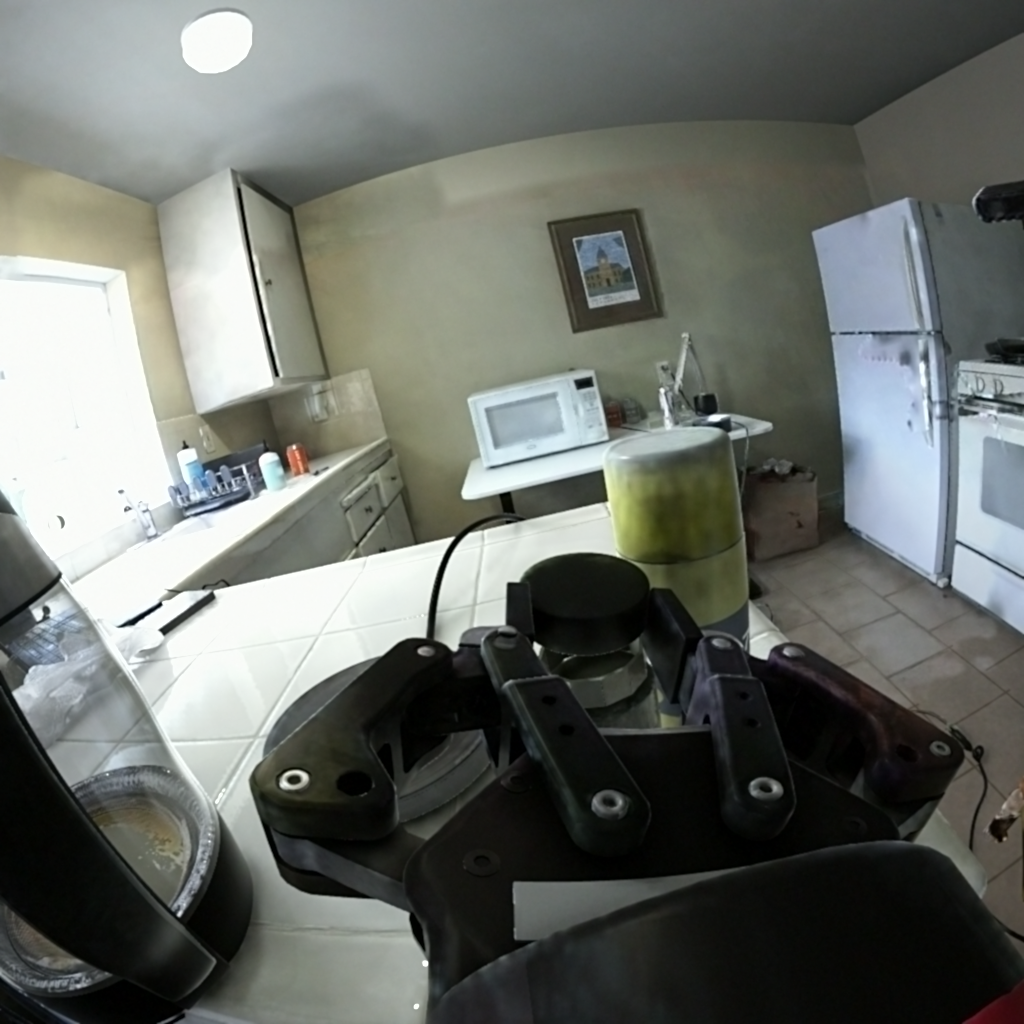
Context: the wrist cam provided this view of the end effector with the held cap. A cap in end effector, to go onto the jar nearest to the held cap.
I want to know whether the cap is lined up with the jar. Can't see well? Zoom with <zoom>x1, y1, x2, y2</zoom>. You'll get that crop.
<zoom>480, 500, 690, 710</zoom>
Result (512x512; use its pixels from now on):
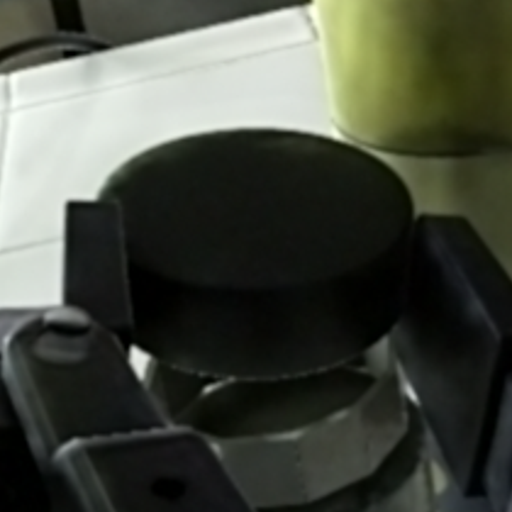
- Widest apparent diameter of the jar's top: 263 px
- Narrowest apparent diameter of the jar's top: 140 px
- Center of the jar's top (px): (269, 364)
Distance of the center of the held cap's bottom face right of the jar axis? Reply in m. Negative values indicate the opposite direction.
0.0000
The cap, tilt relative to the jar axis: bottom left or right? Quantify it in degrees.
9° left
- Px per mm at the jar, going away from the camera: 3.7
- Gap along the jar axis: 0.0121 m
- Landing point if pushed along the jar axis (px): (267, 356)
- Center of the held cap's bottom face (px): (253, 285)
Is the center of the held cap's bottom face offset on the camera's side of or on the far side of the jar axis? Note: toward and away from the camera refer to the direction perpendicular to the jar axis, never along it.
Far side
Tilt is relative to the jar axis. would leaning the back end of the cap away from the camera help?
yes
